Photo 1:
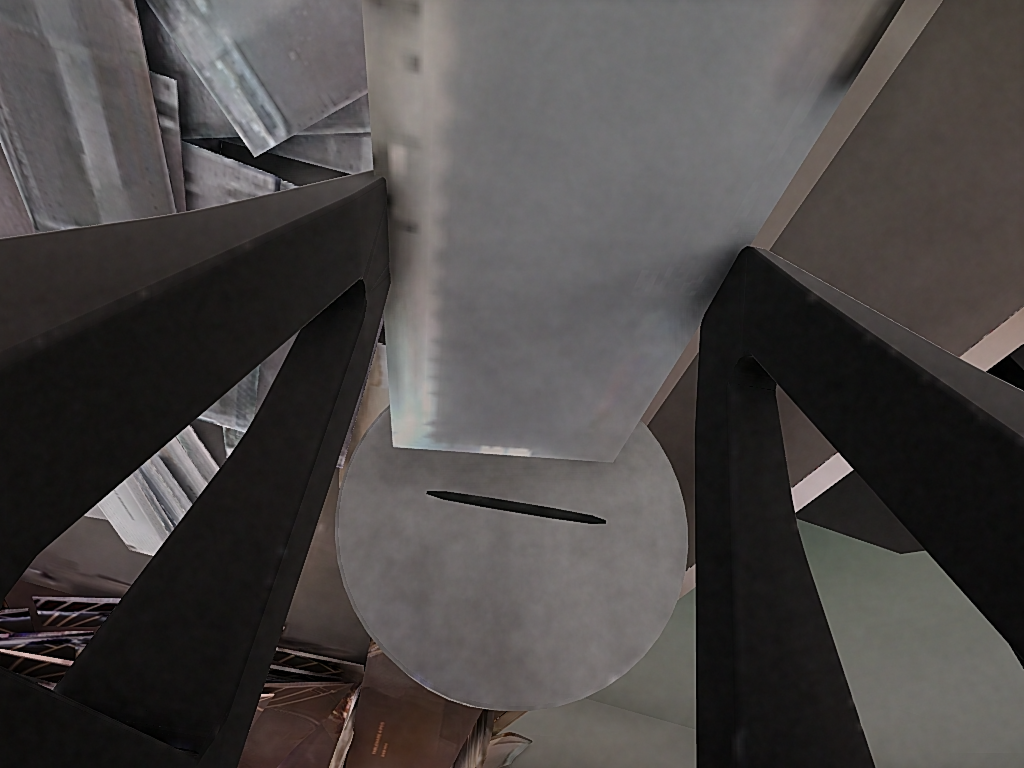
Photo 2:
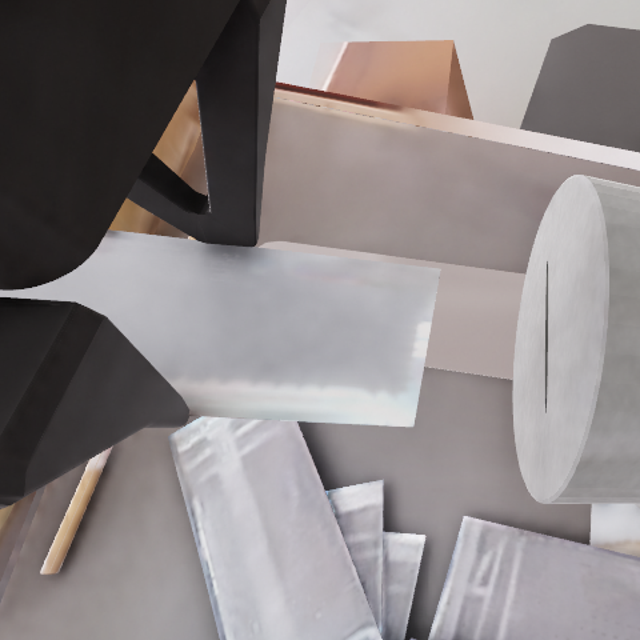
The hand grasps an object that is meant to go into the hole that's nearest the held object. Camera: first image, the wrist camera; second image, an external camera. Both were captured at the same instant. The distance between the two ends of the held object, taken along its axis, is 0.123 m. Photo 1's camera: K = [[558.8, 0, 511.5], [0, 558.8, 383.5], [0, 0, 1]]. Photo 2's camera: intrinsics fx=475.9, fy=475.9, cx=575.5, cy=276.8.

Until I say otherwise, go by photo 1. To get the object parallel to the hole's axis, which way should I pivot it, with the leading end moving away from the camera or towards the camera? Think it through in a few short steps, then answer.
Leading end at (505, 453)
50 mm back along its center line: (550, 292)
If it were straight, that would be at (538, 314)
The difference has a component of 25.7 px away from the camera
At about 5.53 px/mm, that's 25.7 / 5.53 = 4.6 mm
Its rear end leans asin(4.6 / 50) = 5° that way, so its leading end points towards the camera
Final answer: Away

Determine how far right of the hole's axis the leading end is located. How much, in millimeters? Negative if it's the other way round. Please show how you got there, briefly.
Leading end at (505, 453), hole at (516, 507)
Gap along the axis ≈ 33.6 mm
Pushed straight in, it lands at (493, 502)
Its miss has a component of 23.4 px left
Scale that way ≈ 3.73 px/mm
Offset = 23.4 / 3.73 = 6.3 mm
Final answer: -6.3

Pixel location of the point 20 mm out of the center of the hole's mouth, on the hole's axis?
(526, 481)

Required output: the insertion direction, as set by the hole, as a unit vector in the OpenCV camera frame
[-0.10, 0.50, 0.86]

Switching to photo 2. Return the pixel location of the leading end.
(428, 339)

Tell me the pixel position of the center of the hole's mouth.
(546, 330)

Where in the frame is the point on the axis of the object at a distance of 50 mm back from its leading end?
(224, 322)

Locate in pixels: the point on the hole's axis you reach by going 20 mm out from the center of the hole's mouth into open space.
(480, 323)

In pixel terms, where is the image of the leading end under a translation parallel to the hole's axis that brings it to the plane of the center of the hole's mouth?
(546, 351)

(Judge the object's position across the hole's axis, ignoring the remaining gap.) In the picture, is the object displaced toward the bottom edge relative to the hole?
Yes

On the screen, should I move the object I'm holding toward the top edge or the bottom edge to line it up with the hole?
top

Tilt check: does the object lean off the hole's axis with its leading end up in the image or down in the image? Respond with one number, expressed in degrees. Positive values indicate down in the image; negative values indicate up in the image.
-1

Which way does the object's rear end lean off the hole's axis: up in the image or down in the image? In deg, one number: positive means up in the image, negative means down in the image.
-1
